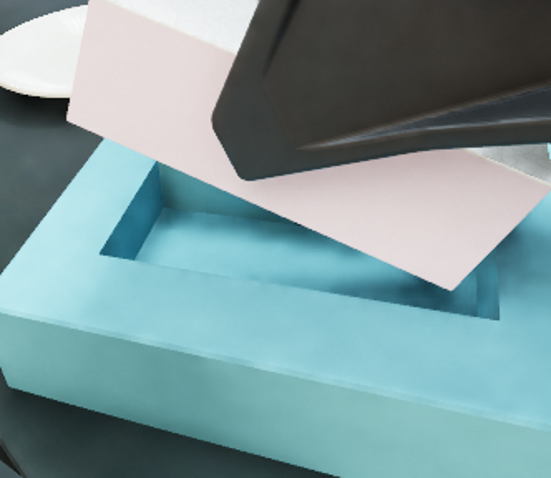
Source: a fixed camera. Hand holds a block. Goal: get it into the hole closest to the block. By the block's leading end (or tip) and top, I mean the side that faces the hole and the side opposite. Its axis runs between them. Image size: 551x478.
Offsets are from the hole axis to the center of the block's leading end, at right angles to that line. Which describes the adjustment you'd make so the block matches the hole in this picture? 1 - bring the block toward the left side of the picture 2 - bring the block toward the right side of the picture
2
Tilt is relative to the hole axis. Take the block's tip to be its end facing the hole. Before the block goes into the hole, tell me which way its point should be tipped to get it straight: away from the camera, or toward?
Toward
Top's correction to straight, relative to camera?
3.5° away from the camera.
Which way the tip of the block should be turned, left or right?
It should be turned to the right.
